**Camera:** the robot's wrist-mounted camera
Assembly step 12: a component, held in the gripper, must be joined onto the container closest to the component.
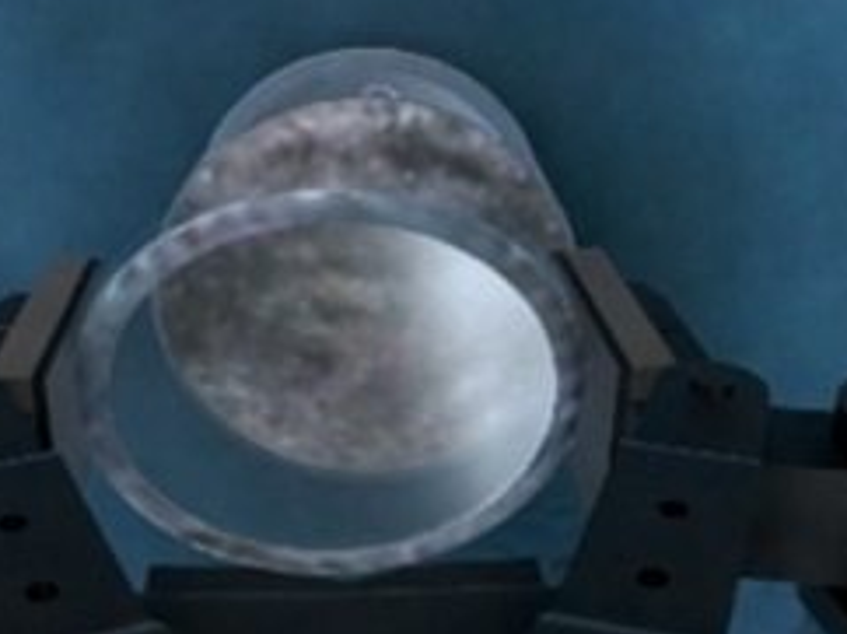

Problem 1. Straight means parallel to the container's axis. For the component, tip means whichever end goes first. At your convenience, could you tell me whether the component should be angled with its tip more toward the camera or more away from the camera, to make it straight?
Away

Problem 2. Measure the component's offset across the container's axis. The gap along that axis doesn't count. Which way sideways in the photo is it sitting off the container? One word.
left

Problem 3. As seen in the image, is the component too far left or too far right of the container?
Too far left

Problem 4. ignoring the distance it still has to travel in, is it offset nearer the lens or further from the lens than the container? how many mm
further from the lens, 1.2 mm

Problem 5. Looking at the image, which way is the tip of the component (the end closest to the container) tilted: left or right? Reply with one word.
left

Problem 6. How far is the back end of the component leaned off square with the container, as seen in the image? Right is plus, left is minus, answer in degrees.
4°

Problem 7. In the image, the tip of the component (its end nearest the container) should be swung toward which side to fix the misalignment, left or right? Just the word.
right
